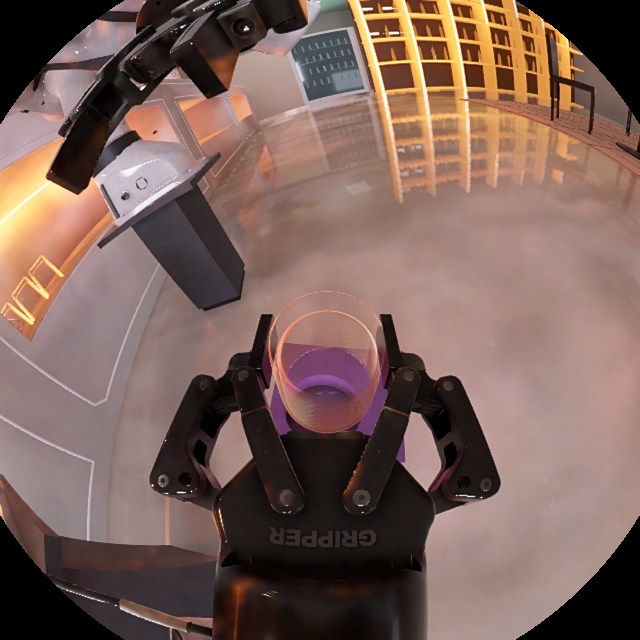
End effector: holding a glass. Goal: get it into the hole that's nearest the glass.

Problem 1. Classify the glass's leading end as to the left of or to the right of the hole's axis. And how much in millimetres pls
right, 1.4 mm
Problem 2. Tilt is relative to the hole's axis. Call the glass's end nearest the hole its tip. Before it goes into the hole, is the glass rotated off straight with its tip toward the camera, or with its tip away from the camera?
It's rotated with its tip away from the camera.
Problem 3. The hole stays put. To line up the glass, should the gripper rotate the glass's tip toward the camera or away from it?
Rotate the tip 13.1° toward the camera.
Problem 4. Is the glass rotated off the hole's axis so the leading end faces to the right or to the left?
right
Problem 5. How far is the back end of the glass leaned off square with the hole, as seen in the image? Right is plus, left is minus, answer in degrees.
-2.0°
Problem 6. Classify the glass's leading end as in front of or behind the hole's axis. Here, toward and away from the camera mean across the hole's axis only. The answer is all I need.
in front
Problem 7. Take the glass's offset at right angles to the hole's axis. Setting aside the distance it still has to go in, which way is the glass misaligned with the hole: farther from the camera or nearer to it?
Nearer
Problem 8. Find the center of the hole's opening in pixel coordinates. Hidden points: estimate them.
(323, 407)
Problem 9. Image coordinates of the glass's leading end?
(327, 387)
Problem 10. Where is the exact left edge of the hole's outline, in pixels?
(284, 403)
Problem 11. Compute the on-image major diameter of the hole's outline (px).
78 px
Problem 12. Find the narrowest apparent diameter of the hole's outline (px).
70 px
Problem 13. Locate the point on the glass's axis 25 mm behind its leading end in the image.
(327, 378)
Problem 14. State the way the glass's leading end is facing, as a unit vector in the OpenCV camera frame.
[0.03, 0.51, 0.86]
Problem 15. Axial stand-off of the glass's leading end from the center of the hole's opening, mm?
Can't tell exactly at this size: about 39 to 67 mm. A closer look would help.
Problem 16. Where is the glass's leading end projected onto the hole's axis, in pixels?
(326, 383)
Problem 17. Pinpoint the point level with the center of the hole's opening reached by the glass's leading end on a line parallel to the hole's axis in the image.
(324, 411)
